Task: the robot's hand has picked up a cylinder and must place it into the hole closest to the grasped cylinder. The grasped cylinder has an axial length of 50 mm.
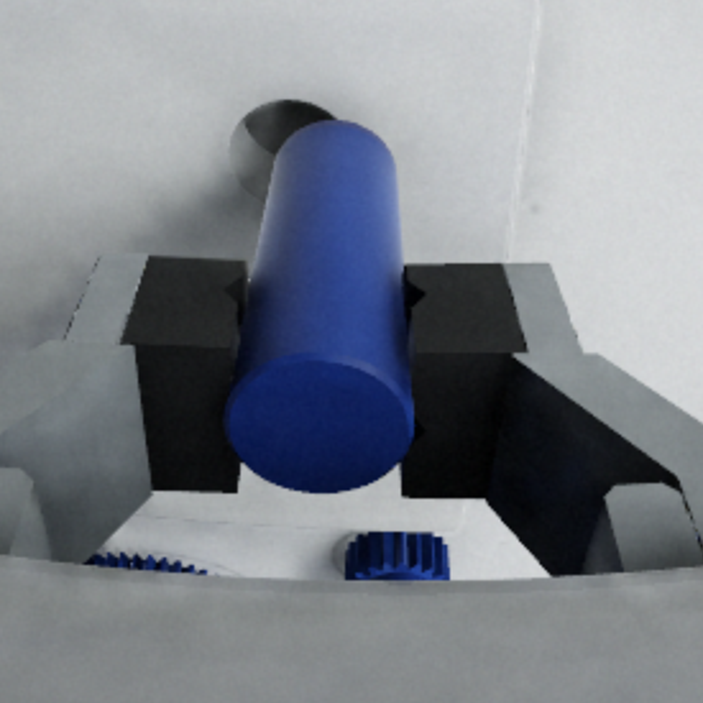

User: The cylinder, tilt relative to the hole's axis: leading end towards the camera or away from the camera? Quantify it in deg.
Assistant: 4.7° away
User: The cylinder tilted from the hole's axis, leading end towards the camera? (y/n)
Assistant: no
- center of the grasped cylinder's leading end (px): (335, 175)
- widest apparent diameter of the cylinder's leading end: 124 px
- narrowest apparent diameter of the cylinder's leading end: 111 px
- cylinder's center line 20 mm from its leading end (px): (330, 253)
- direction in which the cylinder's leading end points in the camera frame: [0.06, -0.42, 0.90]
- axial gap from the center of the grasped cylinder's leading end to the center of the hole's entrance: 4.5 mm
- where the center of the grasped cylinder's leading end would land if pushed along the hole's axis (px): (336, 158)
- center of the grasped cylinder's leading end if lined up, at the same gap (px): (288, 173)
